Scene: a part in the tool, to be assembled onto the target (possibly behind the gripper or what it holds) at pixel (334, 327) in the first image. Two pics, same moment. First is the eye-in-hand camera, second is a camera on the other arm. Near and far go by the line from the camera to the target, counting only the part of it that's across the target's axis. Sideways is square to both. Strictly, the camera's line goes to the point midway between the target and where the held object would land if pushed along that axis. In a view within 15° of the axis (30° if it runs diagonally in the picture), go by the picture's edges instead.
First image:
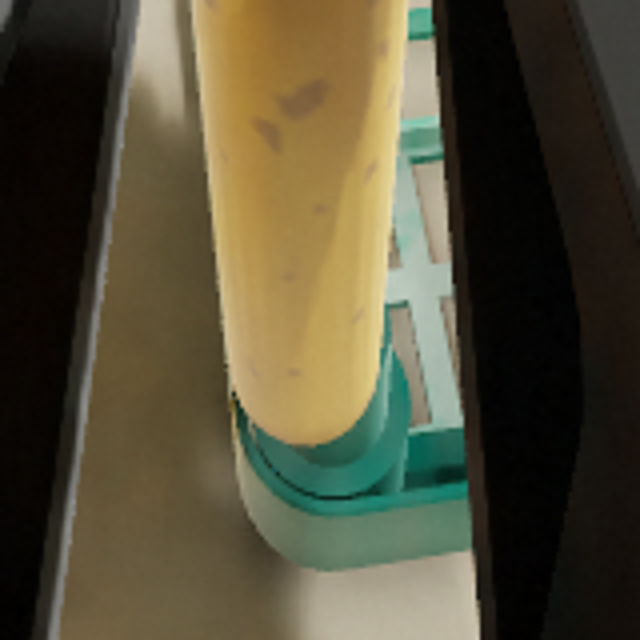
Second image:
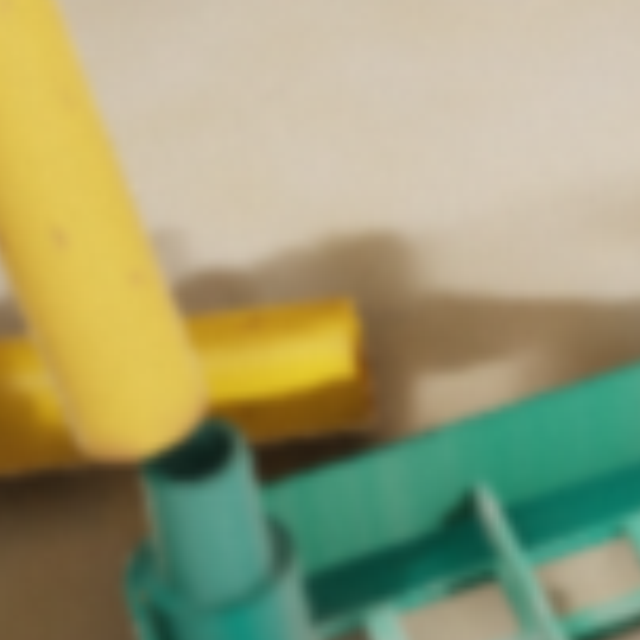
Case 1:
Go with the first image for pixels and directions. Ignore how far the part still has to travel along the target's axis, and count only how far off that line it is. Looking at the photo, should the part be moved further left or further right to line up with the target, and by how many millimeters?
Further right, 3.8 mm
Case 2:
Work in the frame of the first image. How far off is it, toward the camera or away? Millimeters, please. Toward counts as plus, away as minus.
+6.1 mm
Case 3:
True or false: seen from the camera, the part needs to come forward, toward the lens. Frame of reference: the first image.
False
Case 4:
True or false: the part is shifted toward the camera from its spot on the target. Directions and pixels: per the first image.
True
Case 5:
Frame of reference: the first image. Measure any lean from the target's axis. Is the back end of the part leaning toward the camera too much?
Yes
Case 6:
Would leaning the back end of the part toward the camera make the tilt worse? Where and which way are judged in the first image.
Yes
